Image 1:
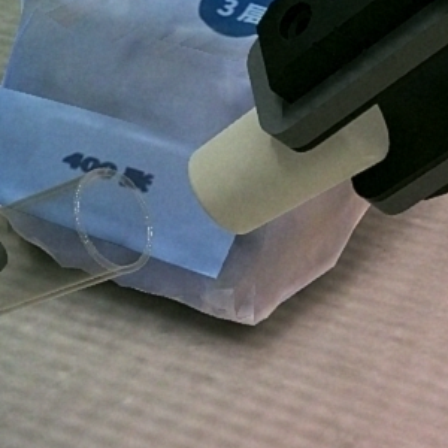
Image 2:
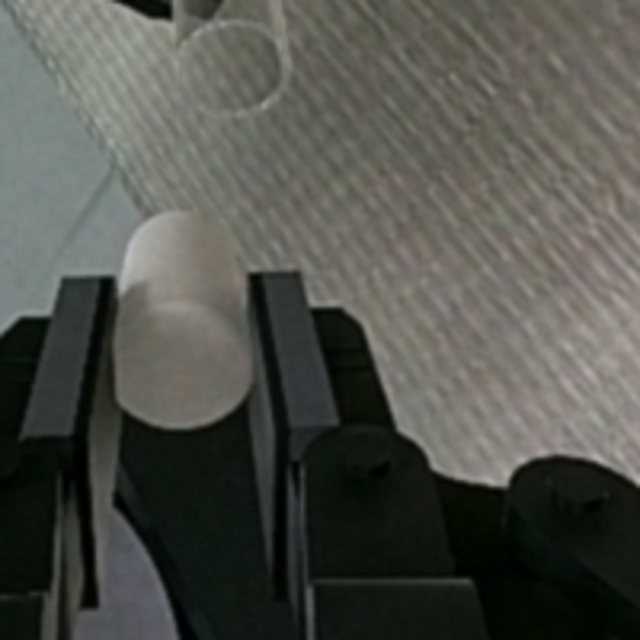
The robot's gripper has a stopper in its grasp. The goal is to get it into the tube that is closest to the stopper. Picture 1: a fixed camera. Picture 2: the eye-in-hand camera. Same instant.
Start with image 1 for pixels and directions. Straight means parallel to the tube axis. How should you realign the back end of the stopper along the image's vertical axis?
Tilt it down
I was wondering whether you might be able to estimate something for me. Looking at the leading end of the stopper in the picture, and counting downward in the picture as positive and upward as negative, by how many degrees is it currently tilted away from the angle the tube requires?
+11°
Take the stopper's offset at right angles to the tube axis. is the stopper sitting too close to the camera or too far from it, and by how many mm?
too close to the camera, 13.8 mm
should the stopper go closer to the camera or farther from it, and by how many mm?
farther from the camera, 13.8 mm
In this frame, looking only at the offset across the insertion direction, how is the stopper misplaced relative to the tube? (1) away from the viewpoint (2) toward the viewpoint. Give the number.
2
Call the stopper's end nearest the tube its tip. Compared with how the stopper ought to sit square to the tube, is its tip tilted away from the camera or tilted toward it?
Toward it
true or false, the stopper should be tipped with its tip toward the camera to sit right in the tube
false
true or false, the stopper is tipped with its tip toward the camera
true
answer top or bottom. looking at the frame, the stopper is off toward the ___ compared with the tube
bottom
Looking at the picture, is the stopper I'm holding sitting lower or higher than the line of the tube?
lower
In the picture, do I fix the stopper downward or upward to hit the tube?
Fix it upward in the picture.
